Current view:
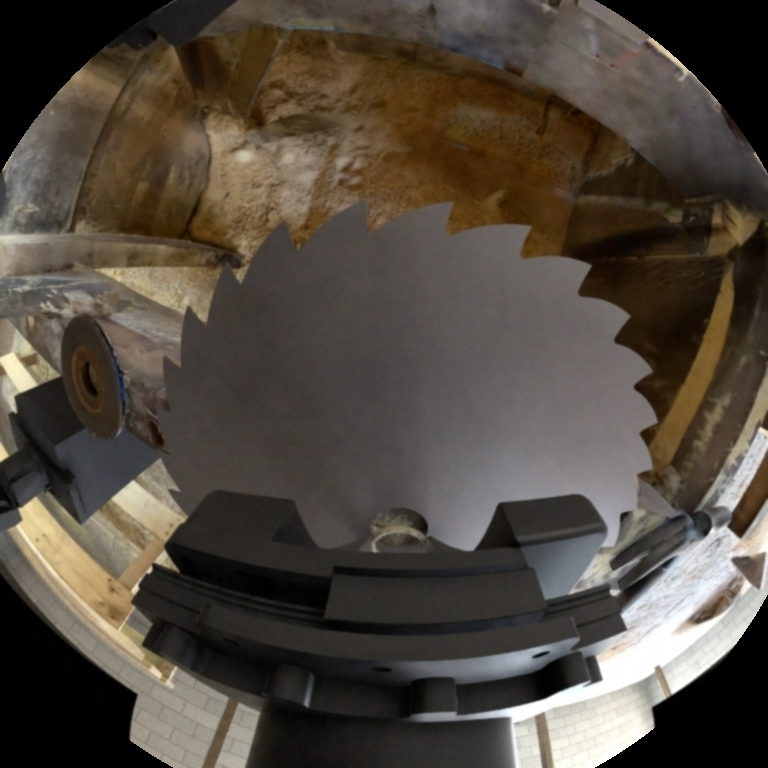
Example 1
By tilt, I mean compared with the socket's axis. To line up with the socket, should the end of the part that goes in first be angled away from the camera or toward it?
away
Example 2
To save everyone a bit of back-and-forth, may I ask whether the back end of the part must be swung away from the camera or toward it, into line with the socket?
Toward
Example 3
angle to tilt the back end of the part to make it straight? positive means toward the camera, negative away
+3°
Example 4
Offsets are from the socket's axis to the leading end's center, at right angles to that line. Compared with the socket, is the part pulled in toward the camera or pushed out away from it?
Pushed out
